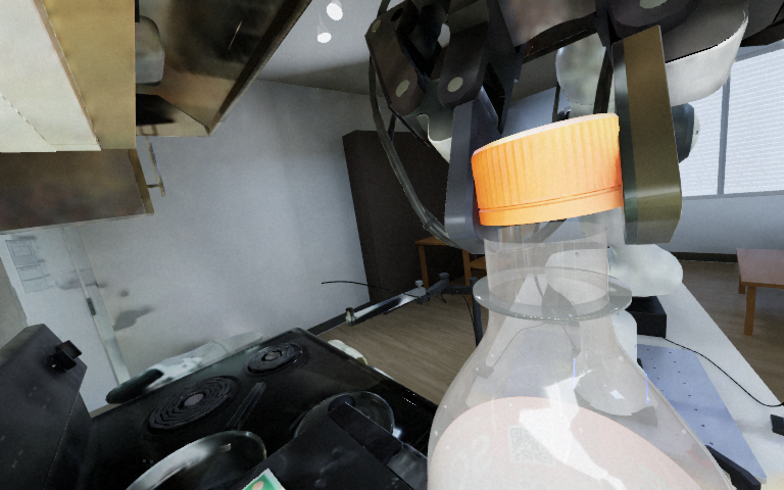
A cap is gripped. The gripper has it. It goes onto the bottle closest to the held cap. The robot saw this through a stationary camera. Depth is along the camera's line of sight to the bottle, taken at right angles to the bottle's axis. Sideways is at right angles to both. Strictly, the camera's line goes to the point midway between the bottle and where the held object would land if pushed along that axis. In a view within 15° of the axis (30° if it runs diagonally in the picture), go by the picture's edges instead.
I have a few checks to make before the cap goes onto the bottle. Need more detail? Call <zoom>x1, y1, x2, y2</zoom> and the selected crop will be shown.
<zoom>380, 100, 740, 460</zoom>
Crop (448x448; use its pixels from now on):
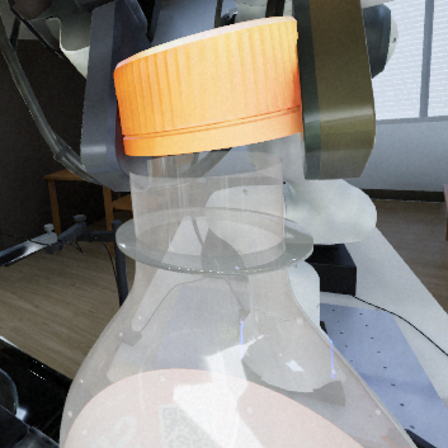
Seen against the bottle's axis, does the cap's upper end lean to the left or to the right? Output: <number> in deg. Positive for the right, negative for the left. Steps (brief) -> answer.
Bottom at (208,138)
10 mm back along its center line: (200,83)
If it were straight, that would be at (205,83)
The difference has a component of 4.4 px to the left
At about 6.4 px/mm, that's 4.4 / 6.4 = 0.7 mm
Its upper end leans asin(0.7 / 10) = 4° that way, so its bottom points to the right
So: -4
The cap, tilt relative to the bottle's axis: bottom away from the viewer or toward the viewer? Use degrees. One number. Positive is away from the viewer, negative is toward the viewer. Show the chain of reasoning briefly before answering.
If it were straight, the cap would be seen about 83° from end-on
It's seen about 83° from end-on
Its upper end leans 83 - 83 = 0°
So: 0
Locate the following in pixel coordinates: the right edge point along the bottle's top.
(311,230)
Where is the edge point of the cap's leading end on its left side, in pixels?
(125,151)
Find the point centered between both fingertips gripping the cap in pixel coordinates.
(206,177)
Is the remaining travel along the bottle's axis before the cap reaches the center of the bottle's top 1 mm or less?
no
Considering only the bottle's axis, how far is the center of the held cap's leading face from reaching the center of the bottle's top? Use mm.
17.5 mm
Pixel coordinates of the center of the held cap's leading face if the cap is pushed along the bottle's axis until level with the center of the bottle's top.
(212,229)
